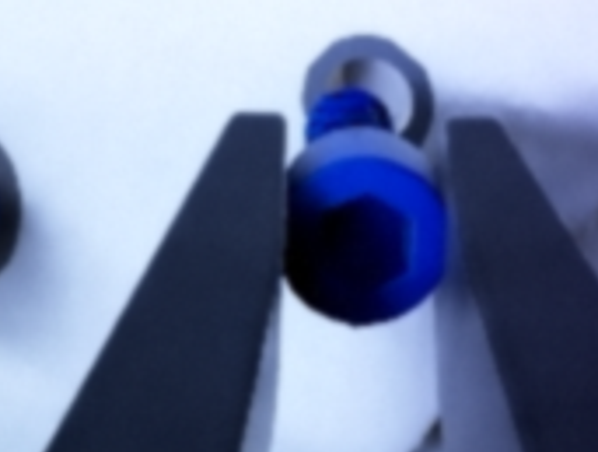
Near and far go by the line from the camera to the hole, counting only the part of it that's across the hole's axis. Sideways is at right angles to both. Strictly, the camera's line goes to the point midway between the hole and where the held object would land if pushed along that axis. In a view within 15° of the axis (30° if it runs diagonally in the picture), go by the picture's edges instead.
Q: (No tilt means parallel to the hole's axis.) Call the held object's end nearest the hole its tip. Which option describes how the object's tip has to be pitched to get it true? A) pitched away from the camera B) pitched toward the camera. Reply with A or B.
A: B
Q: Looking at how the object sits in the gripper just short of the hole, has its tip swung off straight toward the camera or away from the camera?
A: Its tip has swung 8.0° away from the camera.
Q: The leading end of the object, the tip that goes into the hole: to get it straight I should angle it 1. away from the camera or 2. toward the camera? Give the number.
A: 2
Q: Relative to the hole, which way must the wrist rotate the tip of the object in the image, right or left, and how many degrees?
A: Right, 10.5 degrees
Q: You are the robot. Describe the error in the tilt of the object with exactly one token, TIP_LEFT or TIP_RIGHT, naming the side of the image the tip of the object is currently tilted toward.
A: TIP_LEFT
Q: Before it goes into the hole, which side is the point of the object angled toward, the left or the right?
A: It's angled toward the left.
